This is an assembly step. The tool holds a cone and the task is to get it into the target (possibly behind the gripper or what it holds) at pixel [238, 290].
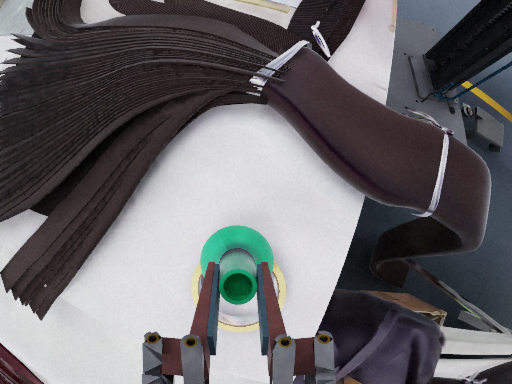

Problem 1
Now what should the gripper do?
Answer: Tilt the cone's rear end 4° to the left, pivoting on its leading end. Shift the cone 32.2 mm toward the bottom of the picture. Then guide it straight in.
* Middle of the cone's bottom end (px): [237, 261]
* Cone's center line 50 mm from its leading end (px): [237, 273]
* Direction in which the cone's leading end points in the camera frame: [-0.08, 0.07, 0.99]
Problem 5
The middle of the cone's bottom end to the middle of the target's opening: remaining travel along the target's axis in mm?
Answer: Hard to tell from this far: probably 2 to 30 mm. A closer look would help.
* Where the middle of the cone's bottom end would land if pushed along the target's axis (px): [237, 259]
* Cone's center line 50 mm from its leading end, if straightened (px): [233, 273]
